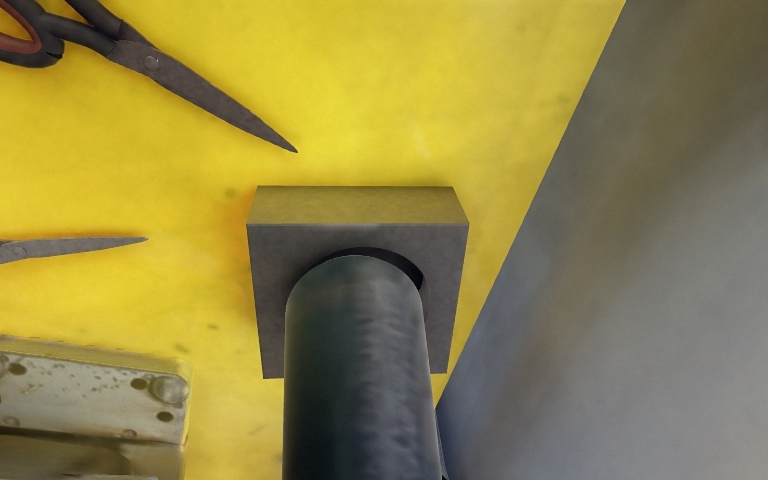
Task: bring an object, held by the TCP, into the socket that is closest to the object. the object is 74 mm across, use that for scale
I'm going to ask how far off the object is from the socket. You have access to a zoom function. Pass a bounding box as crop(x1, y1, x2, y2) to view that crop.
crop(190, 50, 620, 480)
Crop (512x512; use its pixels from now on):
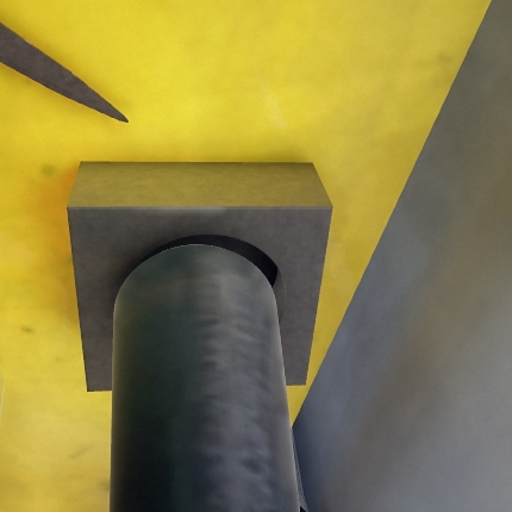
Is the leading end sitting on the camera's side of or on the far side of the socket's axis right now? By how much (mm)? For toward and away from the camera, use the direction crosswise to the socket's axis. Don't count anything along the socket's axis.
0 mm
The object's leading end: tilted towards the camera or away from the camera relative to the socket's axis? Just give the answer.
away
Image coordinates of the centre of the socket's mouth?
(205, 304)
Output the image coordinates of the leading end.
(195, 310)
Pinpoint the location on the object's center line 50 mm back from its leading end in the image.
(199, 384)
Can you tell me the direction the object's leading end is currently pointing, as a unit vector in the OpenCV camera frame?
[-0.08, -0.44, 0.90]
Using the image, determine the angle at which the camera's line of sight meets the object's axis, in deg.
34°
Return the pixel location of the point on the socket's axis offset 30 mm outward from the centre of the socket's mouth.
(208, 348)
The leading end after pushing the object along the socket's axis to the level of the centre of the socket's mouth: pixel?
(195, 304)
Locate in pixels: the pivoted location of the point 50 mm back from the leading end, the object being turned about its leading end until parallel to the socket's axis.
(200, 392)
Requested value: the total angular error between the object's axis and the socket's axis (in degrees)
5°
